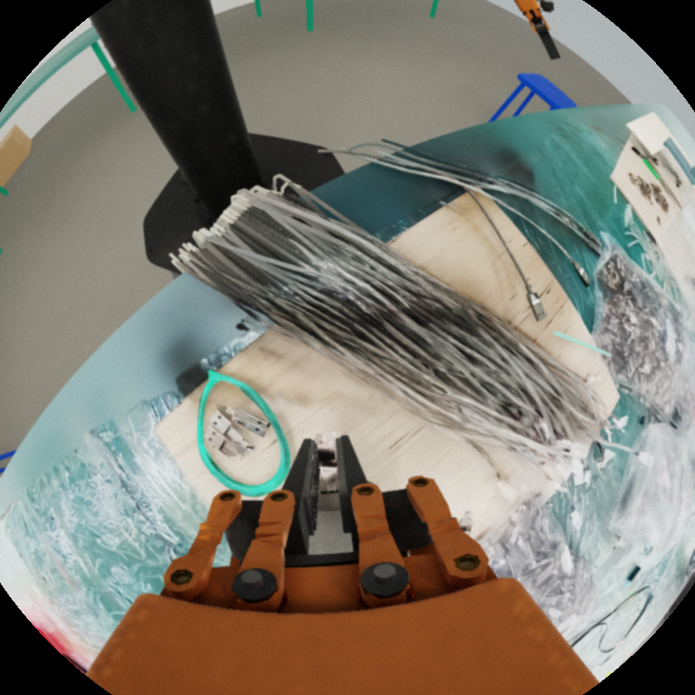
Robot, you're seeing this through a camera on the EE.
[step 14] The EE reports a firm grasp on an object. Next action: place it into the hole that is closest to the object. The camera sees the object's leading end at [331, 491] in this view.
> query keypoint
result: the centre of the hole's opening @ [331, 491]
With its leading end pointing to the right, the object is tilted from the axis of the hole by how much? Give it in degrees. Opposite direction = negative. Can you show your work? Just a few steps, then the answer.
Leading end at [331, 491]
30 mm back along its center line: [326, 441]
If it were straight, that would be at [326, 442]
The difference has a component of 0.4 px to the right
At about 1.74 px/mm, that's 0.4 / 1.74 = 0.2 mm
Its back end leans asin(0.2 / 30) = 0° that way
Final answer: 0

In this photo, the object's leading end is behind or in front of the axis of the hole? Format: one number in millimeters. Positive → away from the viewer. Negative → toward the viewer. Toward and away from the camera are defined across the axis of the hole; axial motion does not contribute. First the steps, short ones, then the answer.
Leading end at [331, 491], hole at [331, 491]
Gap along the axis ≈ 1.9 mm
Pushed straight in, it lands at [332, 494]
Its miss has a component of 2.3 px toward the viewer
Scale that way ≈ 0.57 px/mm
Offset = 2.3 / 0.57 = 4.0 mm
Final answer: -4.0

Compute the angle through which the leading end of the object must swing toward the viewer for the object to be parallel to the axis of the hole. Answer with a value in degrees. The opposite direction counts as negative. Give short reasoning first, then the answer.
If it were straight, the object would be seen about 70° from end-on
It's seen about 77° from end-on
Its back end leans 77 - 70 = 7° away from the viewer, so its leading end points toward the viewer
Final answer: -7

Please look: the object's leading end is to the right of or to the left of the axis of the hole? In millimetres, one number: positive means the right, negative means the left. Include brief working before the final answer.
Leading end at [331, 491], hole at [331, 491]
Gap along the axis ≈ 1.9 mm
Pushed straight in, it lands at [332, 494]
Its miss has a component of 0.8 px to the right
Scale that way ≈ 1.7 px/mm
Offset = 0.8 / 1.7 = 0.5 mm
Final answer: +0.5

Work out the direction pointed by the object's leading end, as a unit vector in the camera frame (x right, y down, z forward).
[0.11, 0.96, -0.26]
